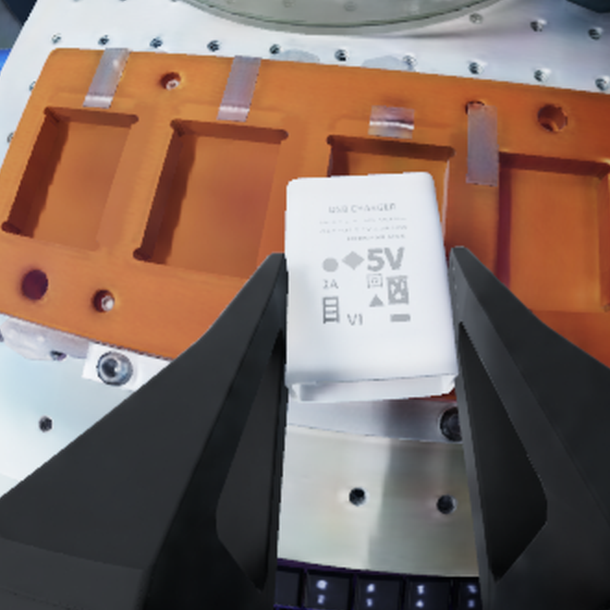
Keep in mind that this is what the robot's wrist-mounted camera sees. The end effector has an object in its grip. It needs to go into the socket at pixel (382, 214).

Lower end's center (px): (365, 305)
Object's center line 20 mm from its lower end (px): (366, 274)
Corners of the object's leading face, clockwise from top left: (296, 223), (424, 217), (444, 394), (298, 403)
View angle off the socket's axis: 21°
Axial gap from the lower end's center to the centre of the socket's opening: 15.0 mm
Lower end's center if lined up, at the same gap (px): (384, 193)
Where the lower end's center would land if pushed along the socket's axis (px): (365, 316)
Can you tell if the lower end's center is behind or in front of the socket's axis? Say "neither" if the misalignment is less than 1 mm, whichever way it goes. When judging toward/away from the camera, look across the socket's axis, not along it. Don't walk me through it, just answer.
In front
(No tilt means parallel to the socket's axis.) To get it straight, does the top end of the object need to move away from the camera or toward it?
Toward
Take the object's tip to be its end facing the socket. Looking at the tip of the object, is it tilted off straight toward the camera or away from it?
Toward
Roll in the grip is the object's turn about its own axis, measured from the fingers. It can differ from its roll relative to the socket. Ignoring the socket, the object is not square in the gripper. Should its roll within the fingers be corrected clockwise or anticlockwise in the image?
Clockwise
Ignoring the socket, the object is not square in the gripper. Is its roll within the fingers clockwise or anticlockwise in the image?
Anticlockwise
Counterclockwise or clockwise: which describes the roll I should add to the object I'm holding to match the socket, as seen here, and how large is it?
Clockwise, 10°.
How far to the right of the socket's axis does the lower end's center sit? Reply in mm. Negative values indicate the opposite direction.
-2.7
